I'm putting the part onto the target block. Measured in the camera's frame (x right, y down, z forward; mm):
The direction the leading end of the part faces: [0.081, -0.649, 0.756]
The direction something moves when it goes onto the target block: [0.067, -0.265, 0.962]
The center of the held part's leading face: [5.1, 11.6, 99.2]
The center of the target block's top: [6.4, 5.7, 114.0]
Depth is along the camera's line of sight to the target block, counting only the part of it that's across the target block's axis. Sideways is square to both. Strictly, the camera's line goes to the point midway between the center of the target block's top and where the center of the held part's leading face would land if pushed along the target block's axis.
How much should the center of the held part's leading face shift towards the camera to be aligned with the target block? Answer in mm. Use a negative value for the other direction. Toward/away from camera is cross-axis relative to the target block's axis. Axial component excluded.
1.7
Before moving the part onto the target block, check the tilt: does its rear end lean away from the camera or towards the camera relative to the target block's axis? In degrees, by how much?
Away, 25°
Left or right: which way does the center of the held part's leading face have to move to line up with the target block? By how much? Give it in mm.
Right, 0.2 mm
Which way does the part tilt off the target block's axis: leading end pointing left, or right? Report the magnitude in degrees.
0°
